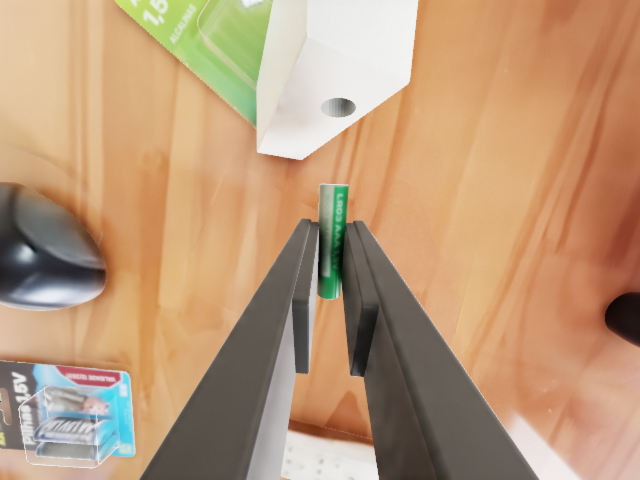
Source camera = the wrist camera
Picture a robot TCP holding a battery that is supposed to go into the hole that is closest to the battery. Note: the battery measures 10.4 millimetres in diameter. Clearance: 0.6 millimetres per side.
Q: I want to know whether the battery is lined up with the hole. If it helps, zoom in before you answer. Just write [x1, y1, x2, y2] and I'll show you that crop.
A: [180, 30, 460, 310]
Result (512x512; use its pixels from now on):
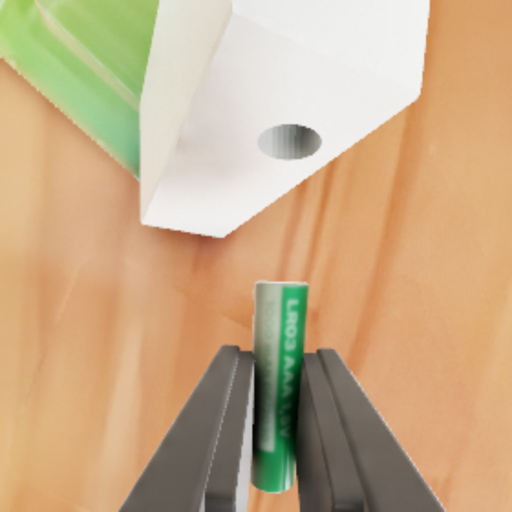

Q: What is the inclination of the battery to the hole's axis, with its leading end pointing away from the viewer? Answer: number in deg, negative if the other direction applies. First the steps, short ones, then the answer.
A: Leading end at [281, 282]
30 mm back along its center line: [274, 427]
If it were straight, that would be at [273, 435]
The difference has a component of 6.6 px away from the viewer
At about 1.34 px/mm, that's 6.6 / 1.34 = 4.9 mm
Its tail end leans asin(4.9 / 30) = 9° that way, so its leading end points toward the viewer
Answer: -9

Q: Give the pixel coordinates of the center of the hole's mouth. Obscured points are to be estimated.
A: [289, 143]

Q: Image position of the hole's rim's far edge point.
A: [288, 160]

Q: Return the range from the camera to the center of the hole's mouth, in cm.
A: 7.5 cm

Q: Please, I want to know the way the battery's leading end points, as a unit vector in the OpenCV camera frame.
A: [0.03, -0.95, -0.30]

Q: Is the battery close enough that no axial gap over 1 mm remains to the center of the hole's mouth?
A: No

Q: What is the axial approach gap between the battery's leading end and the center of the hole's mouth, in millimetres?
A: 24.2

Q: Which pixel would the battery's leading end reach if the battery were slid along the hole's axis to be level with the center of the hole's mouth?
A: [289, 142]
